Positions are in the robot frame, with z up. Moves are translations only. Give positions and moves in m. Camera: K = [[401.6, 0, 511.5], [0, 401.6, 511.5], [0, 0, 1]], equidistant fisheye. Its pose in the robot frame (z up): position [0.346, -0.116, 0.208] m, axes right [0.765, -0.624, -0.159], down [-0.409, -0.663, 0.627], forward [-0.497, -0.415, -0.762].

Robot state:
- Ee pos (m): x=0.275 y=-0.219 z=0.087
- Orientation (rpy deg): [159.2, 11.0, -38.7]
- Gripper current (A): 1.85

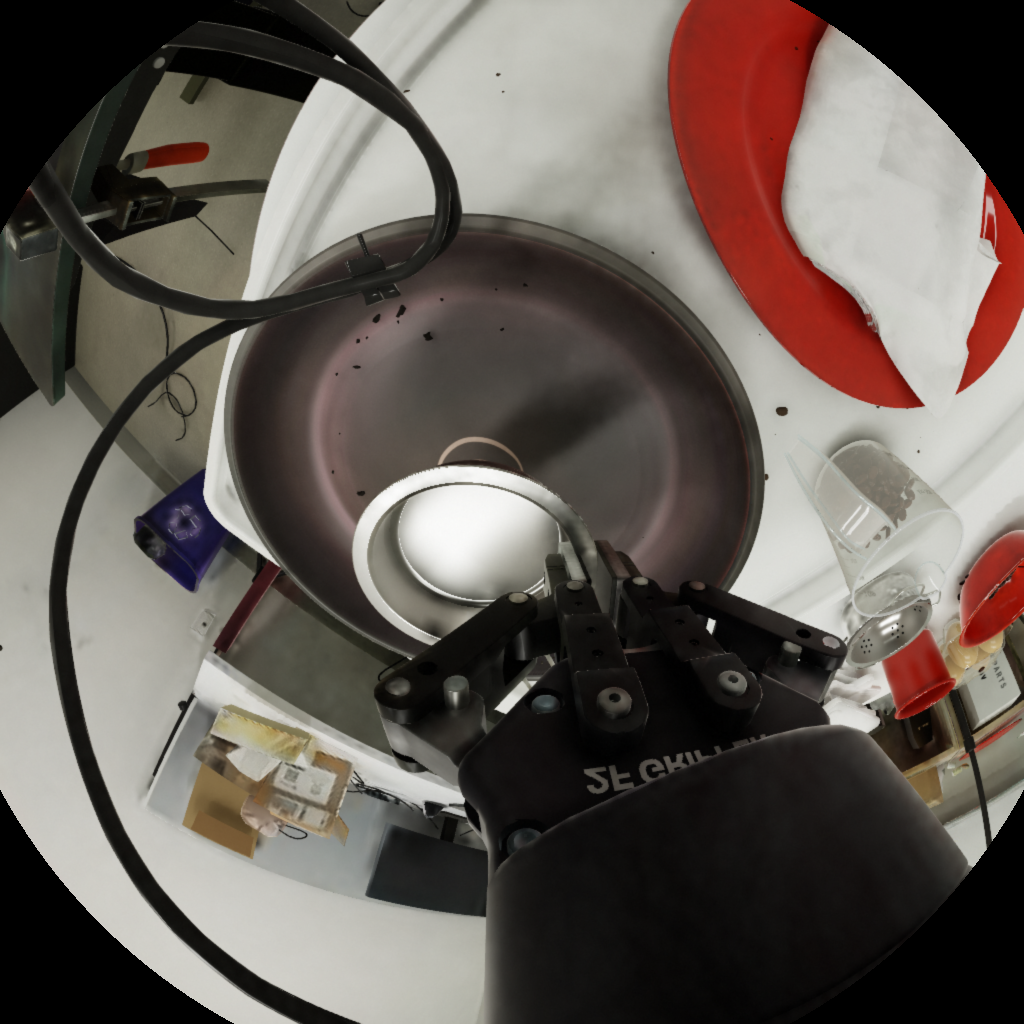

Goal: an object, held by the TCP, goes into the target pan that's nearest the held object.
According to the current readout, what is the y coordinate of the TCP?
-0.219
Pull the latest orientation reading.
[159.2, 11.0, -38.7]
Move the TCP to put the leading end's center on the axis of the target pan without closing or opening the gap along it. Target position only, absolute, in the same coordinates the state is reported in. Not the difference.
x=0.250 y=-0.225 z=0.087
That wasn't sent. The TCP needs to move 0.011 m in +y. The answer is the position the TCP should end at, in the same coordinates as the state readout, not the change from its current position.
x=0.275 y=-0.208 z=0.087
